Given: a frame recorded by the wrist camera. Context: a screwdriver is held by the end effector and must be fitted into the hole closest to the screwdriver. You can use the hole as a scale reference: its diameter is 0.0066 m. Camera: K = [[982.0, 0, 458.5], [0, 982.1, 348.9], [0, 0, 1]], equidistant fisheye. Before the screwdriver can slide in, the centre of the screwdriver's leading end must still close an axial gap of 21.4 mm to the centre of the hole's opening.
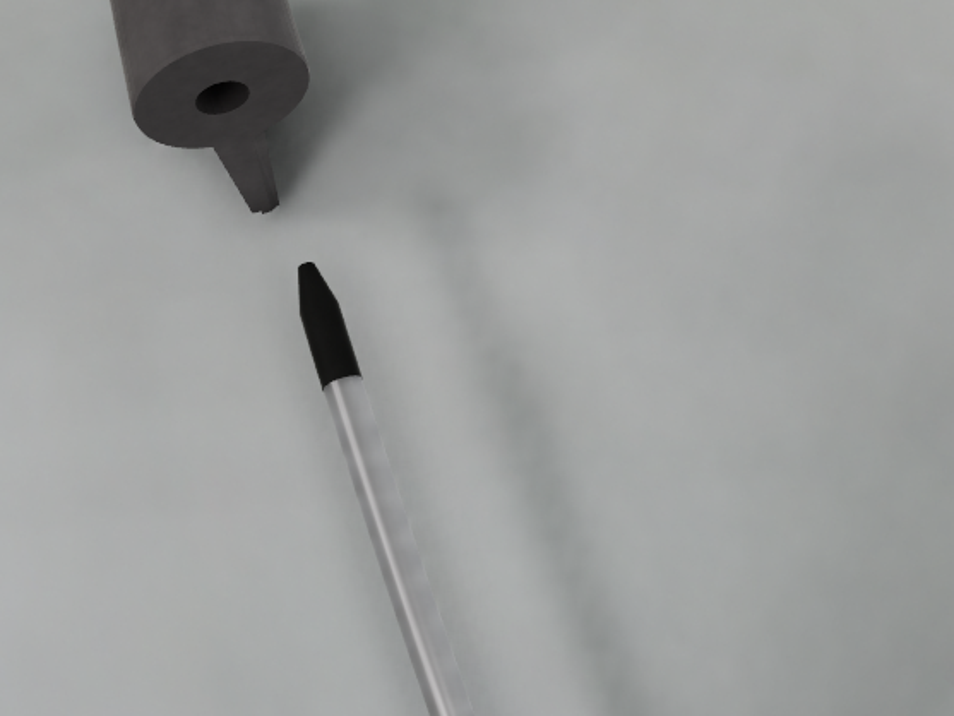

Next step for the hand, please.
Move the screwdriver 4.0 mm to the left and 4.6 mm nearer to the camera. Then push it straight in.
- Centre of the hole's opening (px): [222, 98]
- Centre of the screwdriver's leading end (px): [305, 262]
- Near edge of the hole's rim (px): [217, 83]
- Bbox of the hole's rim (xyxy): [195, 81, 249, 114]
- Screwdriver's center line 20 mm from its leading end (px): [356, 427]
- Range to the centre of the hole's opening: 11.8 cm
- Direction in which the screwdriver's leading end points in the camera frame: [-0.32, -0.90, 0.28]
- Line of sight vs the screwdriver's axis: 66.0°
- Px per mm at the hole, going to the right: 8.5
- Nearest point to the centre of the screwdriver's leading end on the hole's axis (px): [265, 256]
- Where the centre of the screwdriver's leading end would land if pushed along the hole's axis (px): [259, 108]
